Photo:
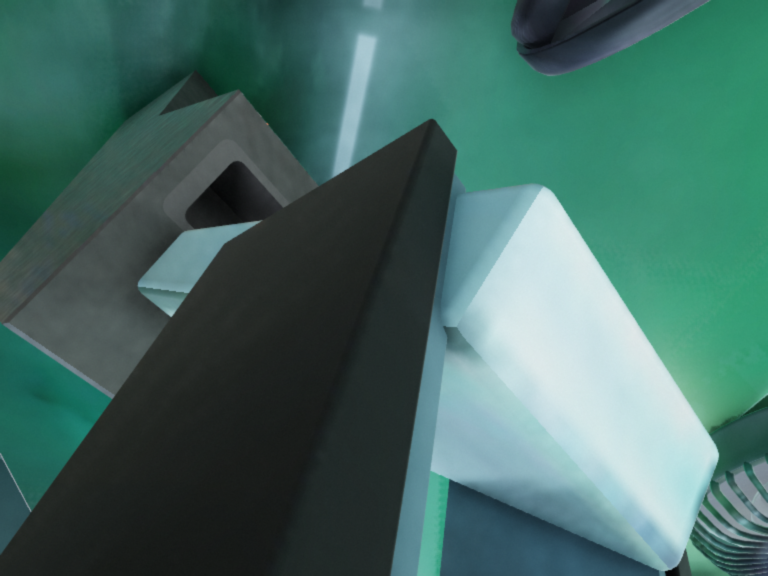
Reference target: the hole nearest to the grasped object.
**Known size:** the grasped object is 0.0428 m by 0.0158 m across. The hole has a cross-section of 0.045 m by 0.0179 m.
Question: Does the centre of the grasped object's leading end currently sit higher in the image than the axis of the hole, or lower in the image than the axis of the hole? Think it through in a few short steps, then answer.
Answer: Leading end at (236, 322), hole at (278, 257)
Gap along the axis ≈ 5.7 mm
Pushed straight in, it lands at (226, 318)
Its miss has a component of 73.6 px down in the image
Scale that way ≈ 4.42 px/mm
Offset = 73.6 / 4.42 = 16.7 mm
=> lower

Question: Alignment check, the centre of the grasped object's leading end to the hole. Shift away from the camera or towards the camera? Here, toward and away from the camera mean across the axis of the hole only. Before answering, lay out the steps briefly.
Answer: Leading end at (236, 322), hole at (278, 257)
Gap along the axis ≈ 5.7 mm
Pushed straight in, it lands at (226, 318)
Its miss has a component of 31.5 px towards the camera
Scale that way ≈ 4.05 px/mm
Offset = 31.5 / 4.05 = 7.8 mm
=> away

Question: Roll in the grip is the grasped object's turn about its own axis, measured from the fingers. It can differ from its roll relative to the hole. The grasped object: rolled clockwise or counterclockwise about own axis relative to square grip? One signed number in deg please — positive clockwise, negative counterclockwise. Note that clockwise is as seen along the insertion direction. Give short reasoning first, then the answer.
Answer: Across its leading end, its midline runs from (213, 352) to (259, 294)
Square in the fingers, that would run from (213, 352) to (259, 294)
So it's rolled about 0°
=> 0

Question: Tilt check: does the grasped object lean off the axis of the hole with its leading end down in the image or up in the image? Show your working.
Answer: Leading end at (236, 322)
50 mm back along its center line: (371, 351)
If it were straight, that would be at (376, 383)
The difference has a component of 29.2 px up in the image
At about 6.89 px/mm, that's 29.2 / 6.89 = 4.2 mm
Its back end leans asin(4.2 / 50) = 5° that way, so its leading end points down in the image
=> down

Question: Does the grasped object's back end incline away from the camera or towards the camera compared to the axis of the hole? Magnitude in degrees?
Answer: 3° towards
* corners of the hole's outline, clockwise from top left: (237, 156), (356, 290), (314, 344), (180, 215)
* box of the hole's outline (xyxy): [180, 156, 356, 344]
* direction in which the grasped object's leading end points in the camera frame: [-0.59, -0.04, 0.80]
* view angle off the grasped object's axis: 23°
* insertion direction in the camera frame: [-0.61, -0.13, 0.78]
